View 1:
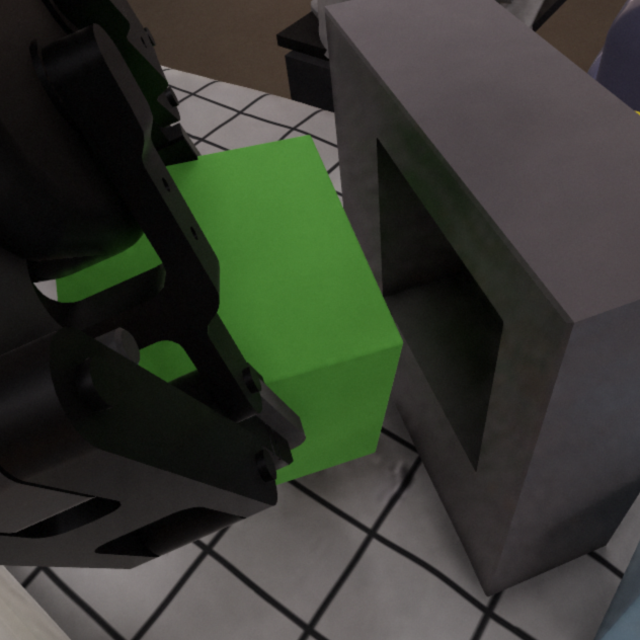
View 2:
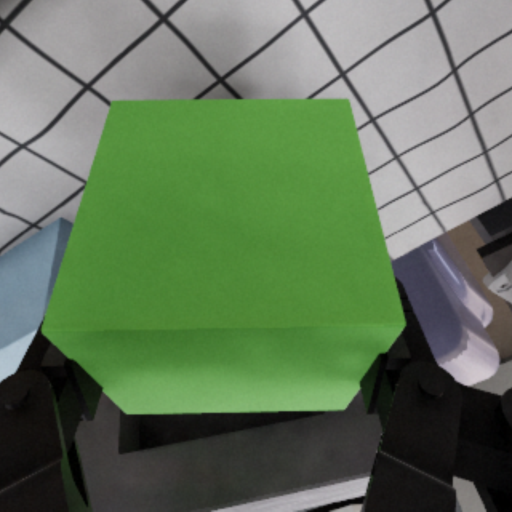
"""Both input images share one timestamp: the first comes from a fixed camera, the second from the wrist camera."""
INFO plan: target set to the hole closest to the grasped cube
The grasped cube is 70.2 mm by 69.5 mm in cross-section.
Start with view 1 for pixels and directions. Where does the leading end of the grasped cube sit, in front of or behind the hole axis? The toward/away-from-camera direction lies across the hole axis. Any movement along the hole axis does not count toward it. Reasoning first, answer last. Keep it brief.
View 1: leading end at [345, 300], hole at [426, 306]
View 2: leading end at [237, 309], hole at [214, 335]
Let g be the gap along the axis, d the offset away from view 1's camera, and s the offset downward in view 1
s ≈ -9.2 mm
In view 1 it looks 22.2 mm out along the axis: 0.96 g + 0.28 d + 0.01 s = 22.2
In view 2 it looks 10.1 mm across the axis (right is positive): 0.67 d - 0.74 s = 10.1
Solving: g = 21.8 mm, d = 4.9 mm
So: Behind
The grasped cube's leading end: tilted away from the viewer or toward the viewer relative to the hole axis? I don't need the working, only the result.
Away
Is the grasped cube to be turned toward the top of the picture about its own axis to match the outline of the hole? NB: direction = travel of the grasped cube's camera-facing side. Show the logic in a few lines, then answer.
Across its leading end, its midline runs from [309, 213] to [388, 406]
Matched to the hole, that would run from [310, 224] to [389, 396]
So it's rolled about 9° toward the bottom of the picture
So: Yes
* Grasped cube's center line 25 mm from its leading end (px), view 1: [262, 321]
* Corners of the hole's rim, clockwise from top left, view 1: [376, 136], [504, 321], [476, 472], [382, 297]
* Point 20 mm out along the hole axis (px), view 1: [363, 327]
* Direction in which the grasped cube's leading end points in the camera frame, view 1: [0.94, -0.23, 0.24]
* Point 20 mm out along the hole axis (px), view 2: [209, 312]
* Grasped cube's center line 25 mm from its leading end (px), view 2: [234, 277]
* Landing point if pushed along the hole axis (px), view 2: [239, 335]
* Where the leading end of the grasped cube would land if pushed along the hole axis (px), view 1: [412, 278]
